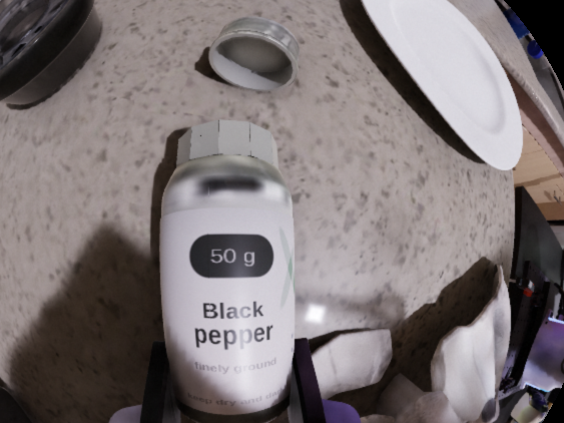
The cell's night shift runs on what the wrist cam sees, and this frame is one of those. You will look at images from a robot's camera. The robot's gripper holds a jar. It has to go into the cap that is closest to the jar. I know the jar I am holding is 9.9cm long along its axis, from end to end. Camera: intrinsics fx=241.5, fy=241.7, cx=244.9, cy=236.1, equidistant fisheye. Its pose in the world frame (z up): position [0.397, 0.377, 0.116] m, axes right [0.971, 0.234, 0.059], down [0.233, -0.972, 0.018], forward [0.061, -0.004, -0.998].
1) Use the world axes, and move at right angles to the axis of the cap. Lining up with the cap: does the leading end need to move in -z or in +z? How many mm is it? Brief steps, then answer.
Move right ≈ -0.2 mm, along [0.99, -0.01, -0.11]
Move away from the camera ≈ 4.5 mm, along [-0.11, -0.05, -0.99]
z: -0.2 × -0.11 + 4.5 × -0.99 = -4.4 mm
Final answer: -z, 4.4 mm
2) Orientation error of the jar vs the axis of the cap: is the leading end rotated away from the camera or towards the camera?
away
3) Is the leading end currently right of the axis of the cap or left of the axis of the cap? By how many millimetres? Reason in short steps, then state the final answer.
Leading end at (227, 147), cap at (252, 65)
Gap along the axis ≈ 47.5 mm
Pushed straight in, it lands at (254, 59)
Its miss has a component of 0.5 px right
Scale that way ≈ 2.17 px/mm
Offset = 0.5 / 2.17 = 0.2 mm
Final answer: right, 0.2 mm
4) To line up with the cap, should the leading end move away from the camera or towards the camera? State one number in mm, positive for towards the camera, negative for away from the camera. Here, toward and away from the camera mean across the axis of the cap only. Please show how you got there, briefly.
Leading end at (227, 147), cap at (252, 65)
Gap along the axis ≈ 47.5 mm
Pushed straight in, it lands at (254, 59)
Its miss has a component of 6.3 px towards the camera
Scale that way ≈ 1.38 px/mm
Offset = 6.3 / 1.38 = 4.6 mm
Final answer: -4.6
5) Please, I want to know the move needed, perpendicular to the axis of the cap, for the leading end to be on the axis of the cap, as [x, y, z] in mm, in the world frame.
[-0.7, -0.2, -4.5]
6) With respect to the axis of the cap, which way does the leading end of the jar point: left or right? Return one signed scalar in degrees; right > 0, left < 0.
-14
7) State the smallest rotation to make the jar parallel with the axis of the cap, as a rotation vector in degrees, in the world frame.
[5, -1, -14]
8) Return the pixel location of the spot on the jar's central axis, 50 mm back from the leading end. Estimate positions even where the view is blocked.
(228, 284)
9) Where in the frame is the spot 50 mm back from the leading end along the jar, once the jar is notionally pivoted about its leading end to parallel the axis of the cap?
(193, 279)
